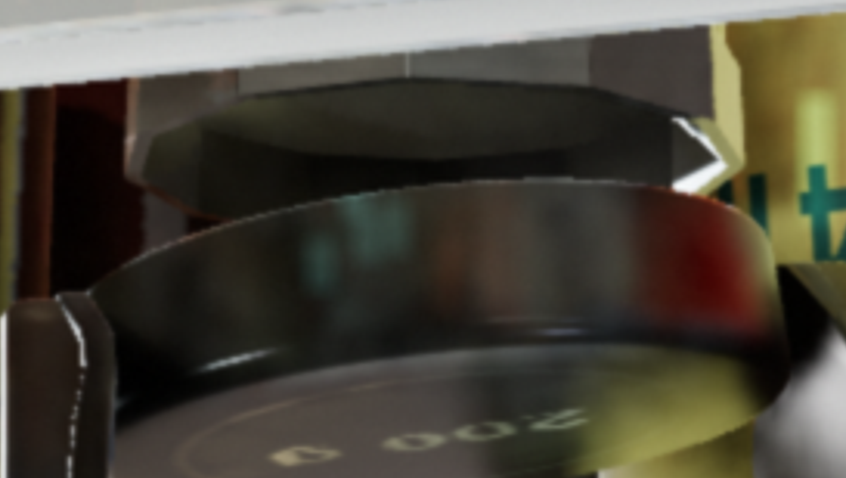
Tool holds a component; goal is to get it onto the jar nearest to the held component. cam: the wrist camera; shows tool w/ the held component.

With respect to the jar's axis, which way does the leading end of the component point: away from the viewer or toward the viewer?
Away
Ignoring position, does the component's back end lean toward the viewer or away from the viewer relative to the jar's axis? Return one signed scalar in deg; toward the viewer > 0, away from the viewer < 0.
4
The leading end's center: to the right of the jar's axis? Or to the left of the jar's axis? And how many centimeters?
Left, 0.12 cm
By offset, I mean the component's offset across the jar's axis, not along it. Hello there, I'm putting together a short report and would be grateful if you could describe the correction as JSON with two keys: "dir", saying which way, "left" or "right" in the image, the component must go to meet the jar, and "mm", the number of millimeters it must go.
{"dir": "right", "mm": 1.2}
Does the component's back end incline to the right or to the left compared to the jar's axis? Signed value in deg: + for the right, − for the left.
8
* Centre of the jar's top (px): [423, 175]
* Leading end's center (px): [409, 299]
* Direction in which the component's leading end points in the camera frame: [-0.07, -0.93, 0.36]
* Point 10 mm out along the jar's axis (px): [423, 288]
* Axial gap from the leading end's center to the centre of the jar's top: 1.09 cm
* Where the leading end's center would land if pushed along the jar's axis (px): [409, 175]
